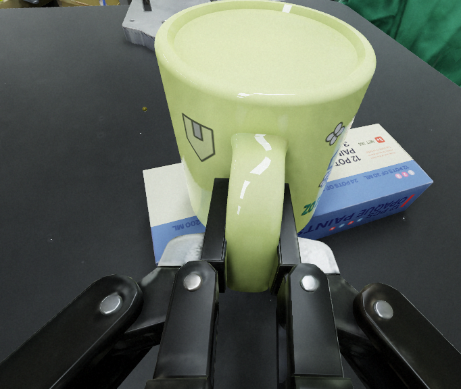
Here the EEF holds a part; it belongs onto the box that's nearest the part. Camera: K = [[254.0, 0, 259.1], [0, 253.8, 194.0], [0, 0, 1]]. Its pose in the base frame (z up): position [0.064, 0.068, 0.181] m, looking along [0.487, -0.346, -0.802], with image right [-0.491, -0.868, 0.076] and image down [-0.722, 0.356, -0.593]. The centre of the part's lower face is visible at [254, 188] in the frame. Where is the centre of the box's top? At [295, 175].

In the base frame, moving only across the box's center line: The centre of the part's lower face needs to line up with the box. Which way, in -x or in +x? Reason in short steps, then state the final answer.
Move right ≈ 26.6 mm, along [-0.65, -0.76, 0.00]
Move away from the camera ≈ 20.4 mm, along [0.76, -0.65, 0.00]
x: 26.6 × -0.65 + 20.4 × 0.76 = -1.8 mm
Answer: -x
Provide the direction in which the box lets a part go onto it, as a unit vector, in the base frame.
[0.00, 0.00, -1.00]
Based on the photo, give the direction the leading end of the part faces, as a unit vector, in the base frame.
[-0.01, 0.00, -1.00]
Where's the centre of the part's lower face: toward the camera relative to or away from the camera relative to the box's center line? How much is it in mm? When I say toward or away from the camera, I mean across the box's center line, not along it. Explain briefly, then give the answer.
Leading end at [254, 188], box at [295, 175]
Gap along the axis ≈ 1.3 mm
Pushed straight on, it lands at [254, 190]
Its miss has a component of 22.1 px toward the camera
Scale that way ≈ 1.08 px/mm
Offset = 22.1 / 1.08 = 20.5 mm
Answer: 20.5 mm toward
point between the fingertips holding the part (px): [251, 196]
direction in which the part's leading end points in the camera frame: [-0.07, 0.60, 0.80]
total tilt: 0°
